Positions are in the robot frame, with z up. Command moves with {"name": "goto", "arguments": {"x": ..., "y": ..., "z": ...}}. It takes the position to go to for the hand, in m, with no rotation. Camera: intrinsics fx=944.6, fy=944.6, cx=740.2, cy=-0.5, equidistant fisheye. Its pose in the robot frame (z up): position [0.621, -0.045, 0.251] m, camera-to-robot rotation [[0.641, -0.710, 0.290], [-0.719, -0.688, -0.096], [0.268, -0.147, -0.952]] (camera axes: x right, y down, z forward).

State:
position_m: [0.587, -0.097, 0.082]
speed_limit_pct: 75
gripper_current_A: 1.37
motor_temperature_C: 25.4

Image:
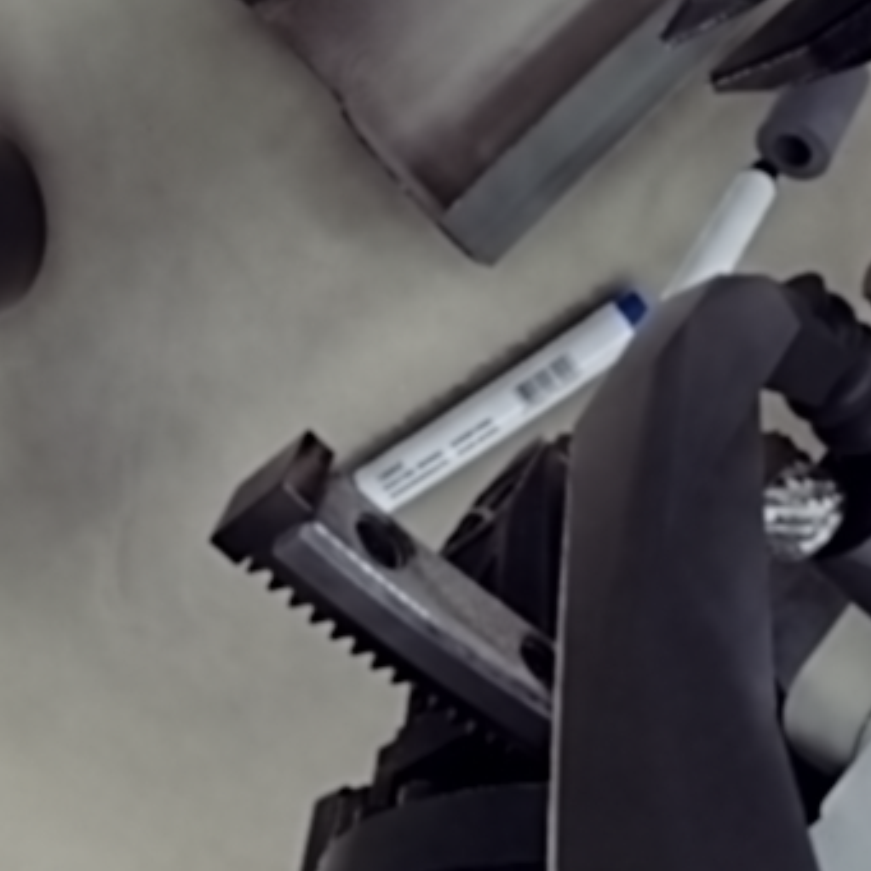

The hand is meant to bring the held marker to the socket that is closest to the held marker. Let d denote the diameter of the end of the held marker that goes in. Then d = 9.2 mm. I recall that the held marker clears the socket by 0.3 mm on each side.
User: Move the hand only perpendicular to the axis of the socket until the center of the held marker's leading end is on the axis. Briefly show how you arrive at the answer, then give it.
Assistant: Now at [0.587, -0.097, 0.082]
Move by [0.003, -0.002, 0.004]
x: 0.587 + 0.003 = 0.590
y: -0.097 - 0.002 = -0.099
z: 0.082 + 0.004 = 0.086
Answer: {"name": "goto", "arguments": {"x": 0.590, "y": -0.099, "z": 0.086}}
